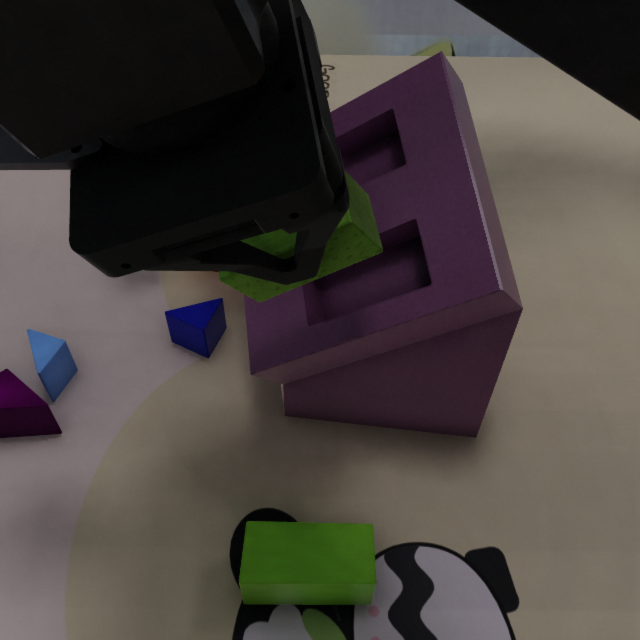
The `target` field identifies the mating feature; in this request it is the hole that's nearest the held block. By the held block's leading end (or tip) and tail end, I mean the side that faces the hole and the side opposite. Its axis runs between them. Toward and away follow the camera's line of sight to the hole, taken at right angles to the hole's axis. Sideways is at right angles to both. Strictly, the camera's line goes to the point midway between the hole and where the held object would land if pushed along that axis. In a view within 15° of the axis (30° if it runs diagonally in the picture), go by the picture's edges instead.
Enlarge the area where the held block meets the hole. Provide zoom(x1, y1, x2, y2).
zoom(220, 90, 500, 370)
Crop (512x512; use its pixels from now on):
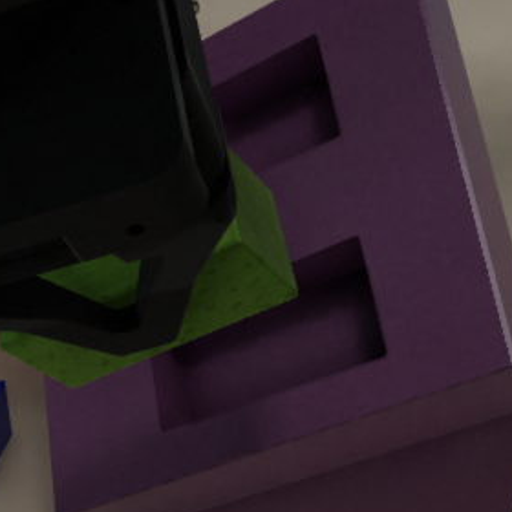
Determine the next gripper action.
Tilt the held block's tail end 4° toward the bottom of the picture, pivoting on its leading end. Roll it 3° clockwise, as seen from its tail end. Shift the held block 2.2 mm toward the top of the picture. Then push it straight in.
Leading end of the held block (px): (170, 295)
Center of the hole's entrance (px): (257, 338)
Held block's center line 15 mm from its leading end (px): (135, 268)
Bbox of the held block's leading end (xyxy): [57, 190, 300, 395]
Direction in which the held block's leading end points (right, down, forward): [0.50, 0.30, 0.81]
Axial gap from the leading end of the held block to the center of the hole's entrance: 40.7 mm
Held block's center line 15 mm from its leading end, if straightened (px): (132, 272)
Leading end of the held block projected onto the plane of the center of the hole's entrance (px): (258, 348)
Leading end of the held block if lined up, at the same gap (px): (170, 284)
